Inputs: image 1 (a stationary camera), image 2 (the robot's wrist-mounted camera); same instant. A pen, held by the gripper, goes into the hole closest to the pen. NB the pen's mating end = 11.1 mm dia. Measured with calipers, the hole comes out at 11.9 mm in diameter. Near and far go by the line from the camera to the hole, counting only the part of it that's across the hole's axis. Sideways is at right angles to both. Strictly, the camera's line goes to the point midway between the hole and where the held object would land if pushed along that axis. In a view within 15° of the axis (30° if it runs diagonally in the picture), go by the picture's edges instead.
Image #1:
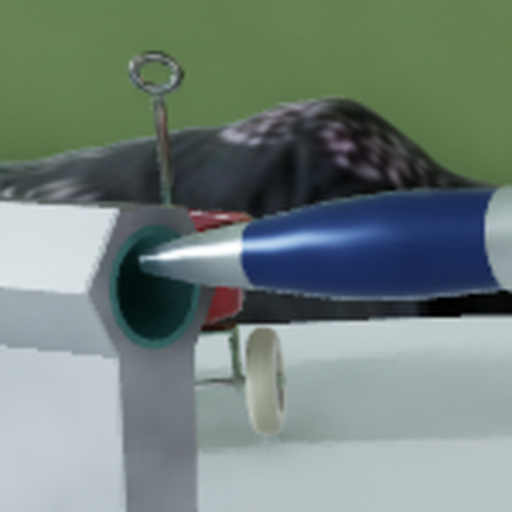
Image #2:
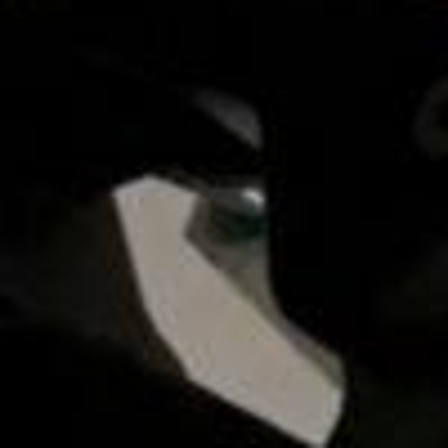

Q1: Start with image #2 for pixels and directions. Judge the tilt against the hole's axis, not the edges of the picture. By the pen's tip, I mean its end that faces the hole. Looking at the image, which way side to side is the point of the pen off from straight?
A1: Right
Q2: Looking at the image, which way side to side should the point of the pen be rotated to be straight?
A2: Left
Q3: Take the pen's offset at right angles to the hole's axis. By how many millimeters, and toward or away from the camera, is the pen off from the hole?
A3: 3.5 mm toward the camera.
